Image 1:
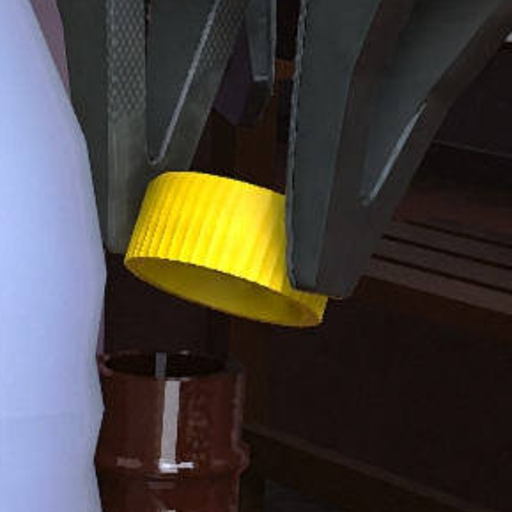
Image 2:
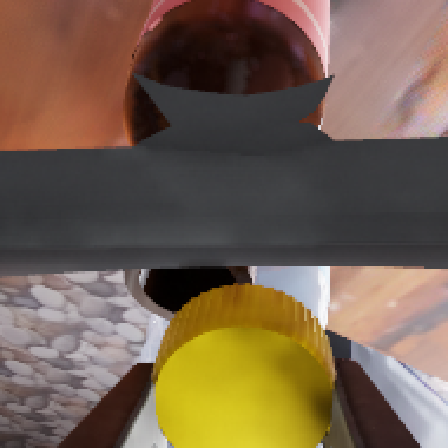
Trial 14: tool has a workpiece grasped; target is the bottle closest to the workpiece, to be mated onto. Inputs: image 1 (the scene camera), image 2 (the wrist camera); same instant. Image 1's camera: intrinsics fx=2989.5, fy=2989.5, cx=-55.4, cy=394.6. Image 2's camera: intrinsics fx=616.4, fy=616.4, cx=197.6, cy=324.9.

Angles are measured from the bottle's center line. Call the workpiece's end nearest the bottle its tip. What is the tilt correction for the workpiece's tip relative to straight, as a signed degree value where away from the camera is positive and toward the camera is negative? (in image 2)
-26°
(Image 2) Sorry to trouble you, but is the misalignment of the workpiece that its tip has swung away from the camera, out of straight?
Yes
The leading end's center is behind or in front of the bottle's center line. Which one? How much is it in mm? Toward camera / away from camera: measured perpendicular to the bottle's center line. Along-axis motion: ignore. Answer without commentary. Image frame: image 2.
2.8 mm behind
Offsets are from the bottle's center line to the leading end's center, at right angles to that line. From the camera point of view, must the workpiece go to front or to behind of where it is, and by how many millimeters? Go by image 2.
To front, 2.8 mm
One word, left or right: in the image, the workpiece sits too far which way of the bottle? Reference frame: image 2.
right
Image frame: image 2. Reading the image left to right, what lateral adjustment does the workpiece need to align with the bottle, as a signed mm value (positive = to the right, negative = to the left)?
-12.6 mm
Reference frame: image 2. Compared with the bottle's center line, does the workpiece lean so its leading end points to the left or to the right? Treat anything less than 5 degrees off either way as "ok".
ok
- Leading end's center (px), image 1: [222, 292]
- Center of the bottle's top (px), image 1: [164, 365]
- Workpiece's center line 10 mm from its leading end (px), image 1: [241, 230]
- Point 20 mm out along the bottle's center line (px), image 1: [168, 238]
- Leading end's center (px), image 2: [244, 362]
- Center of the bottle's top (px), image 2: [188, 285]
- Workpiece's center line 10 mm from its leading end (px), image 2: [243, 392]
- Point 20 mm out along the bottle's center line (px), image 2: [170, 373]
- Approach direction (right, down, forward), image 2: [0.14, -0.79, 0.59]
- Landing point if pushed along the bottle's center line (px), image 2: [251, 304]
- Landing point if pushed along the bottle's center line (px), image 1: [219, 378]
